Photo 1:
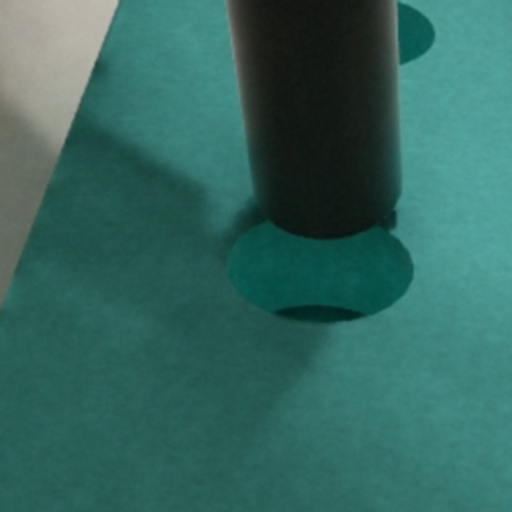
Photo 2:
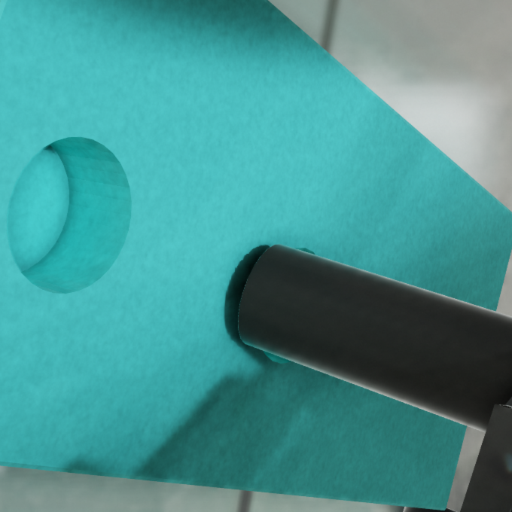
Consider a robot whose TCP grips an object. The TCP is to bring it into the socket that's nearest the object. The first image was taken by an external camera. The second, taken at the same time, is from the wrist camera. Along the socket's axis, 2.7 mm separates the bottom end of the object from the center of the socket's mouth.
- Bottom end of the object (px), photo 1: (327, 184)
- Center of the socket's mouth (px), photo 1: (320, 265)
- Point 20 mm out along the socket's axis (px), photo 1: (324, 119)
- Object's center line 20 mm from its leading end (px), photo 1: (316, 63)
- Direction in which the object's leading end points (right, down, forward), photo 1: [0.01, 0.55, 0.83]
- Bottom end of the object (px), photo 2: (264, 294)
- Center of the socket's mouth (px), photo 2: (293, 305)
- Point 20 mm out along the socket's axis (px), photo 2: (383, 327)
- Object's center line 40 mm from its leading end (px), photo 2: (482, 368)
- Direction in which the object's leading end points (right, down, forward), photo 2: [-0.88, -0.26, 0.40]
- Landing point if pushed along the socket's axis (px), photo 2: (252, 291)
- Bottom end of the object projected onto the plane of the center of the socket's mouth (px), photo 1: (327, 202)

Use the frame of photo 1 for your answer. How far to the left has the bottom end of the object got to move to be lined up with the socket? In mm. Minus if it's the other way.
0.6

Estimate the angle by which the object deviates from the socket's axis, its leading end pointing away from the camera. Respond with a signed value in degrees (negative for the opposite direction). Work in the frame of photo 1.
14

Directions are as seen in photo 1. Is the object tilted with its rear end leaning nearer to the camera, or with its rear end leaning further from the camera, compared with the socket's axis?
Nearer

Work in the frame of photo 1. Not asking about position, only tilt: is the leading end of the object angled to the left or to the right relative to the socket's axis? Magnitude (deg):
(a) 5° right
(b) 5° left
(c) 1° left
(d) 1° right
a

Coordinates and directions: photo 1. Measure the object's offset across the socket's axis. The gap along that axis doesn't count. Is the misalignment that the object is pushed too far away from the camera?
Yes

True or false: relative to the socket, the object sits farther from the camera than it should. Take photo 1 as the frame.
True
